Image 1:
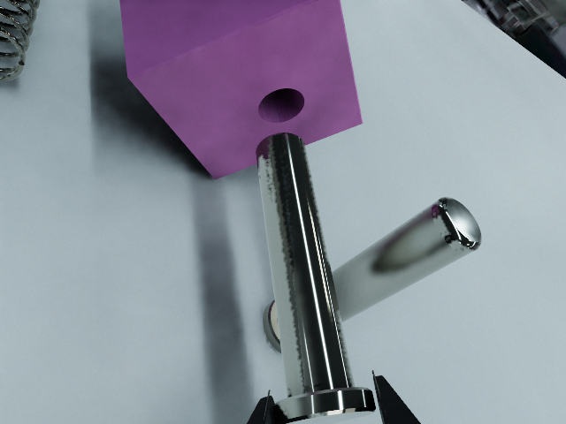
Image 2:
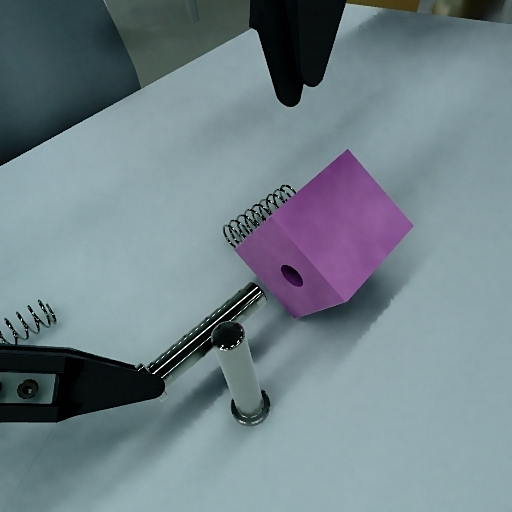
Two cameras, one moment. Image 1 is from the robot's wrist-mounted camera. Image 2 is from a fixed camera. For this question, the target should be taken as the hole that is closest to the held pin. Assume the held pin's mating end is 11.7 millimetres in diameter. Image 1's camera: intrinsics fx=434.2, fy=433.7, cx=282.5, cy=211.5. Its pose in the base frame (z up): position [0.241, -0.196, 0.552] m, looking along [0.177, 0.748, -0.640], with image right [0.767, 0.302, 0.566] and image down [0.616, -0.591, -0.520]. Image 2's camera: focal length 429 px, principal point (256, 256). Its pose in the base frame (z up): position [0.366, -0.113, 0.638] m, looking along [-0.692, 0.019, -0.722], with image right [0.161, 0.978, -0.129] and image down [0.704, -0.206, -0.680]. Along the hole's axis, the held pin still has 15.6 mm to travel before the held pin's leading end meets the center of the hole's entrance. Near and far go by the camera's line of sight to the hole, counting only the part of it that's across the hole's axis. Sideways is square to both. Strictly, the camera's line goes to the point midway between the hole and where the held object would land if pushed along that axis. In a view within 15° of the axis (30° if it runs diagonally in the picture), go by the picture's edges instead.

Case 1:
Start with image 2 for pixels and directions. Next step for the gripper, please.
Tilt the held pin's tail end 3.8° down in the image and 5.3° toward the camera, pivoting on its leading end. Shift the held pin 5.2 mm down in the image and 2.3 mm toward the camera. Then slide it straight in.

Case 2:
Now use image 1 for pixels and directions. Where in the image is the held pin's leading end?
(280, 146)

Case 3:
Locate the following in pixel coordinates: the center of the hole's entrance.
(281, 106)

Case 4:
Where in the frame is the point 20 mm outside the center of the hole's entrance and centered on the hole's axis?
(301, 167)

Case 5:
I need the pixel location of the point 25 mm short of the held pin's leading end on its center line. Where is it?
(296, 241)

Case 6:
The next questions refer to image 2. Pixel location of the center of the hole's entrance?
(291, 275)

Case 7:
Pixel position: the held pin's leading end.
(258, 291)

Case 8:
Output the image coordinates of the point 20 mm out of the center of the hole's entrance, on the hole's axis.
(261, 305)

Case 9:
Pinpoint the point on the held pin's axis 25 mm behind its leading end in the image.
(214, 328)

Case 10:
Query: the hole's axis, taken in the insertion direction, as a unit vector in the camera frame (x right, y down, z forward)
[0.66, -0.60, 0.45]

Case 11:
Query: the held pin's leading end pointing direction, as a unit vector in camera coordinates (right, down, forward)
[0.73, -0.58, 0.36]

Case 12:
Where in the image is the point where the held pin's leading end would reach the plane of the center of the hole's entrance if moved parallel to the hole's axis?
(281, 269)

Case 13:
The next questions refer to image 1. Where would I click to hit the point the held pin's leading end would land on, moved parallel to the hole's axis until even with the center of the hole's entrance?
(265, 98)
